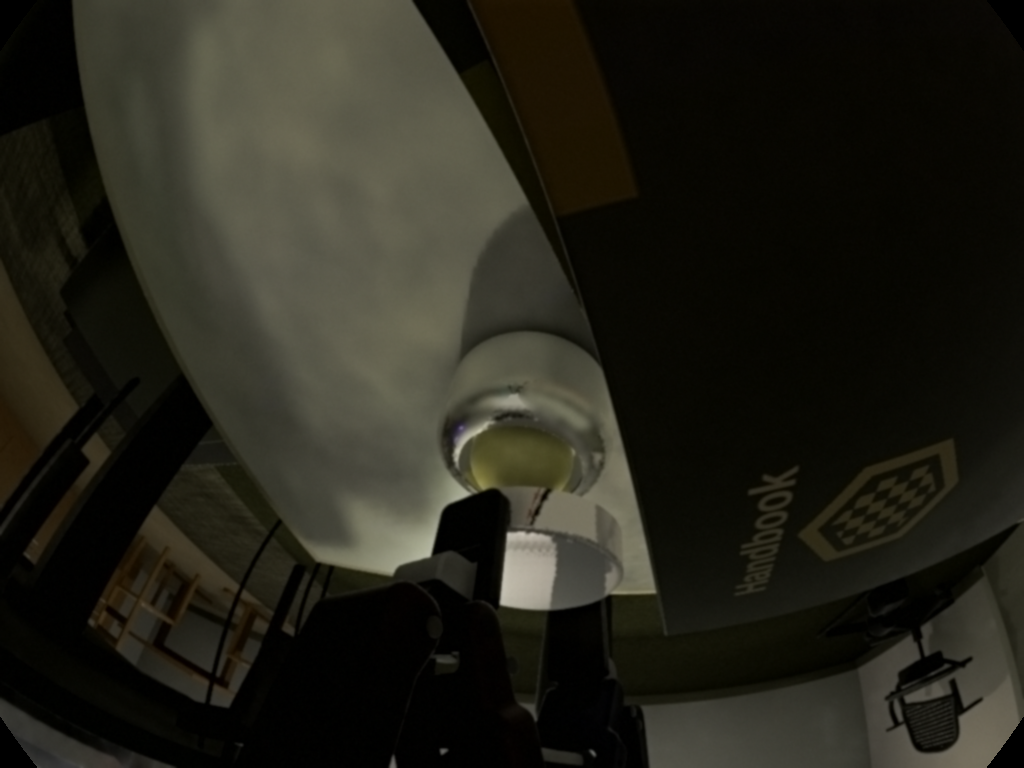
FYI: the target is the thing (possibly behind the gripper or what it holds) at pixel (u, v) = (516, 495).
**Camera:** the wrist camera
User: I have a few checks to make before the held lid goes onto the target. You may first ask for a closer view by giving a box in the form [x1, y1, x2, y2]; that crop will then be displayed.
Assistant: [370, 410, 680, 720]
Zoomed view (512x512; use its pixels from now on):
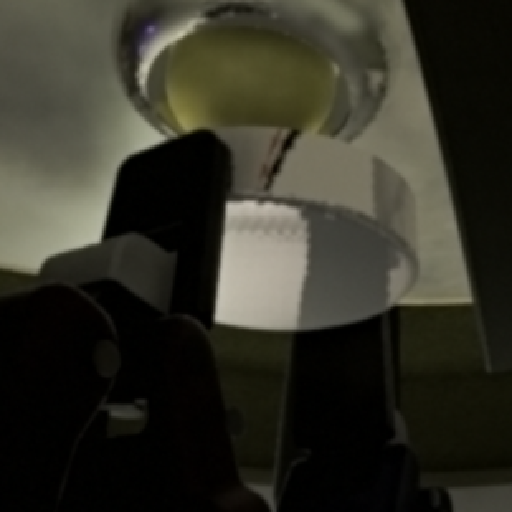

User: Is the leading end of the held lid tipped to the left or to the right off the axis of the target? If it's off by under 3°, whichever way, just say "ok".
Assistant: ok

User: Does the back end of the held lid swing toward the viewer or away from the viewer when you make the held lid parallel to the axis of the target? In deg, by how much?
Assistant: 0°
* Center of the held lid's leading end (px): [267, 215]
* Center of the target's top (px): [241, 140]
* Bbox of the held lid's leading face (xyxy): [122, 126, 416, 277]
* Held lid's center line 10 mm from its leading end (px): [263, 255]
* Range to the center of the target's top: 16.2 cm
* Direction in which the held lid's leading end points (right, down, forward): [0.12, -0.62, 0.78]
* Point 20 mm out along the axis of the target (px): [230, 214]
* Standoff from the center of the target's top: 19 mm
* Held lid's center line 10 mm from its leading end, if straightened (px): [262, 255]
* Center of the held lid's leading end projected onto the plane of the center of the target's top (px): [275, 144]
